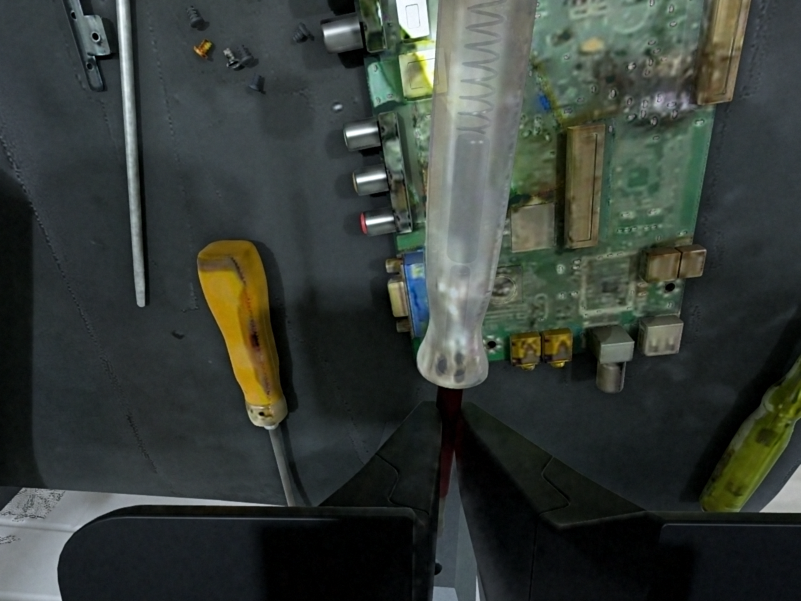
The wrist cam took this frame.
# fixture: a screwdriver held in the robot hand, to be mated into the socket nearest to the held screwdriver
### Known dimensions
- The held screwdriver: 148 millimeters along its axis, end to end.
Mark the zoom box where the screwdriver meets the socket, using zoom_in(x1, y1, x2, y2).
zoom_in(370, 440, 530, 600)
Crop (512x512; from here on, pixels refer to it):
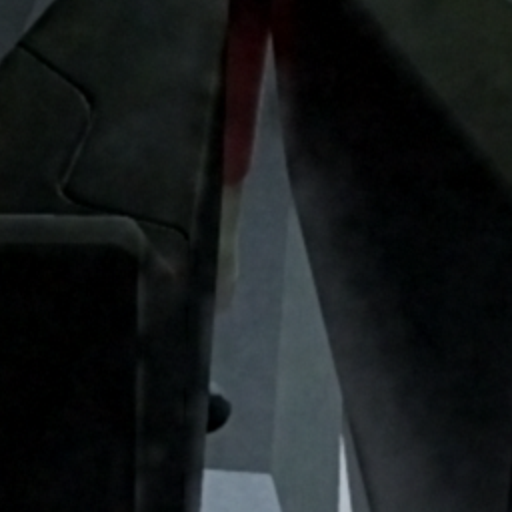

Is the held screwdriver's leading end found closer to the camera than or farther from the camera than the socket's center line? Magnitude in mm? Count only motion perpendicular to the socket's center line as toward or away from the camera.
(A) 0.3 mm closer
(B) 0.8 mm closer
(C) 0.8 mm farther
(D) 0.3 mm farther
B

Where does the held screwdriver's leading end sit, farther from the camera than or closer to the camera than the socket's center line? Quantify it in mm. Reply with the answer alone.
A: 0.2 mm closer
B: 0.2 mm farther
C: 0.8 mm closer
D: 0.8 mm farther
C

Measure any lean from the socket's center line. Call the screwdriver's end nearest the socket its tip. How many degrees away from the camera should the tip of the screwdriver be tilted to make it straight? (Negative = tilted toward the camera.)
-8°

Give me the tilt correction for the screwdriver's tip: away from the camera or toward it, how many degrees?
Toward the camera, 8°

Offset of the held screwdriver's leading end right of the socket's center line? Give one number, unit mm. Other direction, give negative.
3.3

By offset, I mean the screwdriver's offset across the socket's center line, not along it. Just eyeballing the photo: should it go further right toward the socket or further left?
It should go further left.

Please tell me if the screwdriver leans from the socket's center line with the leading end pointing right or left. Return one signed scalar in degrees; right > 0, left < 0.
-11

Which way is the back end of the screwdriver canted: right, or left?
It's canted right.
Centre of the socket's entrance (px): (200, 406)
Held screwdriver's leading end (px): (211, 315)
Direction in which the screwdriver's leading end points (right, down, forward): [-0.01, 0.84, 0.54]
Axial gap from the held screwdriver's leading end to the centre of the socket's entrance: 13.6 mm
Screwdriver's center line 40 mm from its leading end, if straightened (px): (125, 3)
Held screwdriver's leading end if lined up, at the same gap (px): (175, 319)
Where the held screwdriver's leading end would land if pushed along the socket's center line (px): (235, 402)
